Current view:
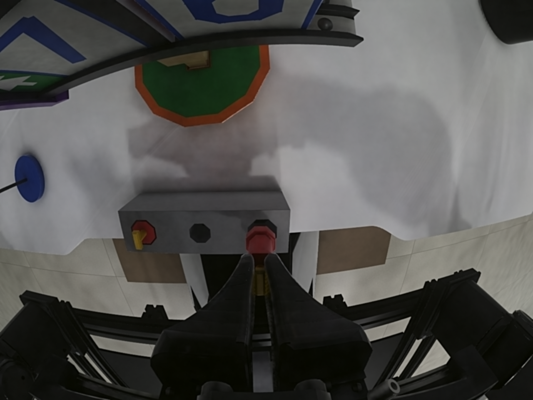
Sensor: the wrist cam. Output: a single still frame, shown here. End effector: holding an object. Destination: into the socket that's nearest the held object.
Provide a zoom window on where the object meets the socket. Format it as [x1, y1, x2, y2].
[200, 200, 320, 320]
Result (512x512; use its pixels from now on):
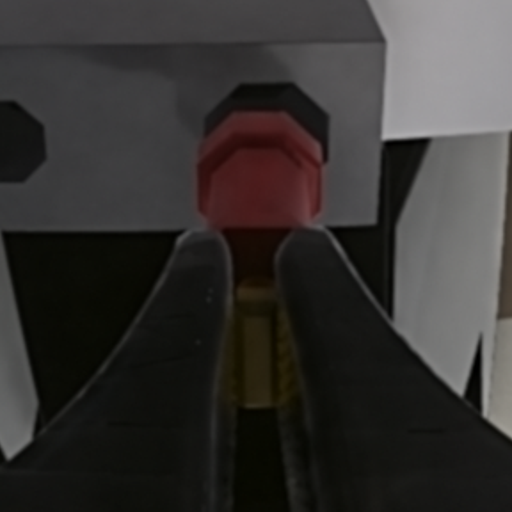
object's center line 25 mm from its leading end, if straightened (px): (269, 251)
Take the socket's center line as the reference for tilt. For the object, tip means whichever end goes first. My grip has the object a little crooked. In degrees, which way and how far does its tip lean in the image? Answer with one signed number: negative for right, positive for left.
-2.8°
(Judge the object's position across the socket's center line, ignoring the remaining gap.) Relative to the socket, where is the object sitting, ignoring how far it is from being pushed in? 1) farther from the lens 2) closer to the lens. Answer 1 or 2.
2
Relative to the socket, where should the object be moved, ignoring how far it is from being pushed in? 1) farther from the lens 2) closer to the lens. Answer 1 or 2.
1
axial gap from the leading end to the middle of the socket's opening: 12.6 mm
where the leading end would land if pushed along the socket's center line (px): (255, 129)
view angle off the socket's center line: 27.4°
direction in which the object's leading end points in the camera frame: [-0.02, -0.25, 0.97]
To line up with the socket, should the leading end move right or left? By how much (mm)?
1.7 mm right
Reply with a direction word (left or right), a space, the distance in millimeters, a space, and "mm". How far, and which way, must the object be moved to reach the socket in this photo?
right 1.7 mm
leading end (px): (259, 165)
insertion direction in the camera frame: [-0.08, -0.33, 0.94]
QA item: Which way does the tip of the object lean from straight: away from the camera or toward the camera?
The tip leans 5.3° away from the camera.
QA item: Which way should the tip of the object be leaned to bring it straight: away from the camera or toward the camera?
The tip should be leaned 5.3° toward the camera.
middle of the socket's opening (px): (266, 140)
